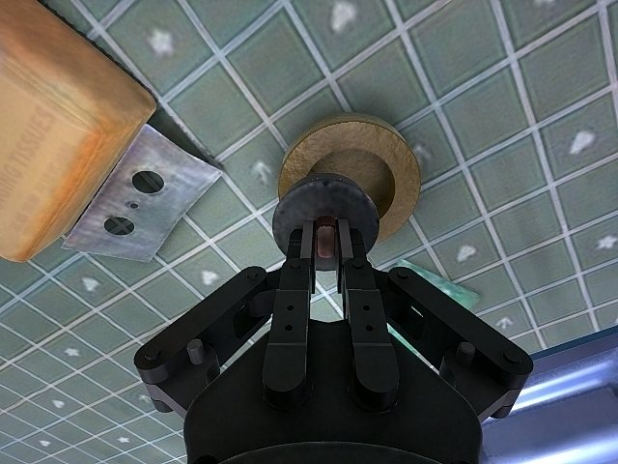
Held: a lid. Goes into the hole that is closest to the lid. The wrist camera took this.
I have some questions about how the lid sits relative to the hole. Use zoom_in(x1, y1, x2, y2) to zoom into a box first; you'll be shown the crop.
zoom_in(190, 40, 460, 310)
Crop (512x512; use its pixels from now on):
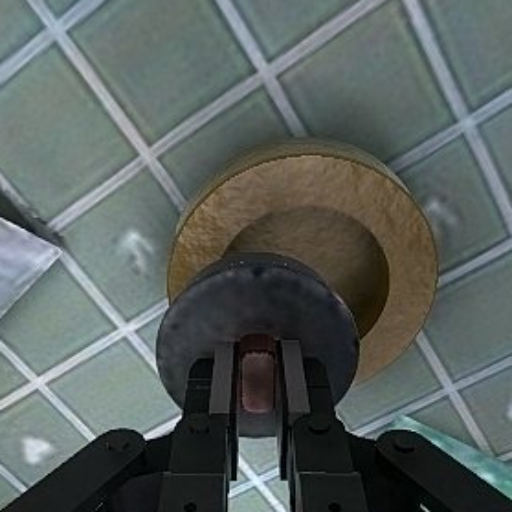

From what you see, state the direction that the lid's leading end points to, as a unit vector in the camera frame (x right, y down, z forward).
[0.02, -0.54, 0.84]

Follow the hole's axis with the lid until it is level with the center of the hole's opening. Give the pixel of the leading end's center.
(254, 293)

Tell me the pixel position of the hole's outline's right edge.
(389, 278)

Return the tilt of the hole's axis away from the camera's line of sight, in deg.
27

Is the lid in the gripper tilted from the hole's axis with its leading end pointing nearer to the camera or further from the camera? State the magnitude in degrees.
0 degrees

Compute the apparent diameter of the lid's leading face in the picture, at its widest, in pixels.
172

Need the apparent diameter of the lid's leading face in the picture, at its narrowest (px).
149

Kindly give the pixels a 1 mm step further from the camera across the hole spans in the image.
2.5

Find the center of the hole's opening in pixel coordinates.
(301, 290)

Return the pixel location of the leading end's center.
(256, 331)

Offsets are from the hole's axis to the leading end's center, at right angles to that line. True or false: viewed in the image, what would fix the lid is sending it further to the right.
True

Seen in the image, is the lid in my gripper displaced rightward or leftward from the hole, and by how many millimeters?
Leftward, 16.7 mm

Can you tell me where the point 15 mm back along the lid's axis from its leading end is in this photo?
(257, 355)

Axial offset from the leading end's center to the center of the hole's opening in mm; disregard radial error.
27.3 mm
